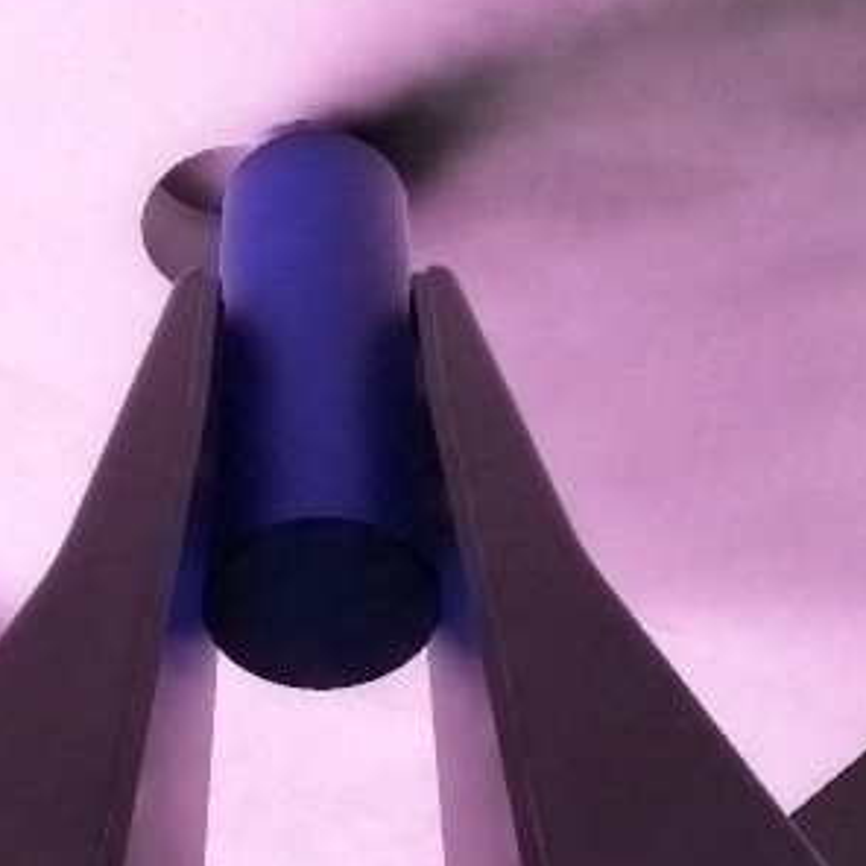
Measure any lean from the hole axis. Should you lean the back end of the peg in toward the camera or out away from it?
away
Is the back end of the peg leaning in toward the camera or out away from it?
toward
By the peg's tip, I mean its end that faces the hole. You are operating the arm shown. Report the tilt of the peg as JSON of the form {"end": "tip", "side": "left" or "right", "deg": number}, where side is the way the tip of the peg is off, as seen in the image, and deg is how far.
{"end": "tip", "side": "right", "deg": 3}
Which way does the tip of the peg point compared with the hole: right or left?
Right
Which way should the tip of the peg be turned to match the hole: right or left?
Left
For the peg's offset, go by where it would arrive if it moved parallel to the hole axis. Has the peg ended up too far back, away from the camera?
No
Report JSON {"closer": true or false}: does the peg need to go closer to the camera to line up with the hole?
{"closer": false}
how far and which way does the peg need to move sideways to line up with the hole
7 mm left
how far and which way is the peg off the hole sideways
7 mm right
